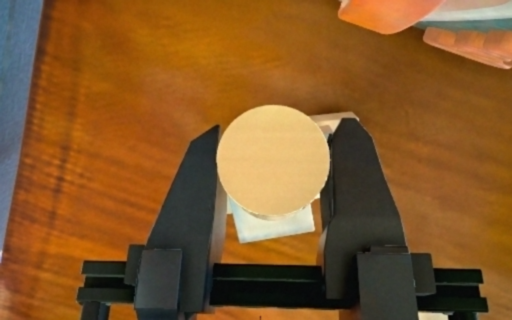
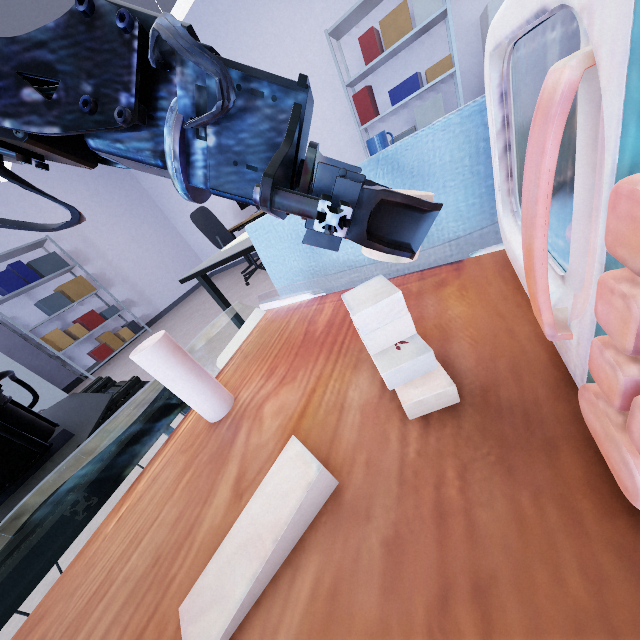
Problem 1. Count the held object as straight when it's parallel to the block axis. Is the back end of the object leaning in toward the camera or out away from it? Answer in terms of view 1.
toward
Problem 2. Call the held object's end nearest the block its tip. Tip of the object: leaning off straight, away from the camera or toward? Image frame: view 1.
Away
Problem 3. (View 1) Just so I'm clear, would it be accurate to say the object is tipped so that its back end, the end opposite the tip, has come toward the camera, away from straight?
Yes
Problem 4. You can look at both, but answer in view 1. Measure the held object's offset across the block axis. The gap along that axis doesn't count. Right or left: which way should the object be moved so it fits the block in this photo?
left
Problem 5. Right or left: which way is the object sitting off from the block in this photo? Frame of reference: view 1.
right
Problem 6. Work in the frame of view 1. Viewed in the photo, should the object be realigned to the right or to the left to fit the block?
Left
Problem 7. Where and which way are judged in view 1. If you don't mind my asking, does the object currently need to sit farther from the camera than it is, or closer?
farther
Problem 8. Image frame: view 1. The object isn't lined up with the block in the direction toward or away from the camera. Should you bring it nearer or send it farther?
Farther
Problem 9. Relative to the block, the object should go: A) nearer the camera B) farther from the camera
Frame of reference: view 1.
B
